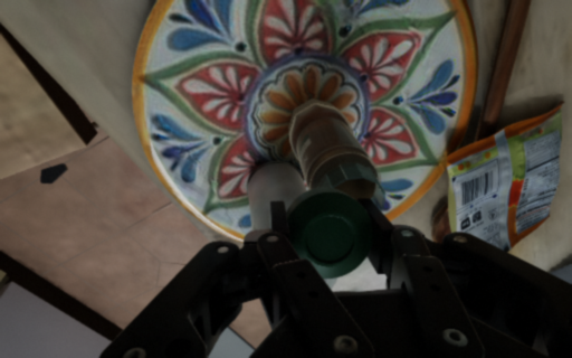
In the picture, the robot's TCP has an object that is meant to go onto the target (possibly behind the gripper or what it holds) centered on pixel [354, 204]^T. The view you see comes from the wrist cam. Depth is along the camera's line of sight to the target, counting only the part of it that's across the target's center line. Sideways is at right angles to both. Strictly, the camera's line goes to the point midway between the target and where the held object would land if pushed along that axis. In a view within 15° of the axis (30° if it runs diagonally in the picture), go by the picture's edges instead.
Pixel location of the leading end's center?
[323, 226]

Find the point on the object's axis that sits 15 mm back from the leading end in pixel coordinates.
[329, 236]

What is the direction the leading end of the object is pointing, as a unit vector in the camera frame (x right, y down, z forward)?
[-0.06, -0.17, 0.98]

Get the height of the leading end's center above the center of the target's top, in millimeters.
10 mm

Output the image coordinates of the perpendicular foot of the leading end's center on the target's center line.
[360, 217]

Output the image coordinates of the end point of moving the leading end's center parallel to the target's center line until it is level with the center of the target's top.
[318, 213]

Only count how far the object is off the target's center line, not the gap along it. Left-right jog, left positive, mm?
-19 mm

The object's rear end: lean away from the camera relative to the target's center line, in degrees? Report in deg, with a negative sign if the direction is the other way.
-22

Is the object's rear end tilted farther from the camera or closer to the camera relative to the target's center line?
closer
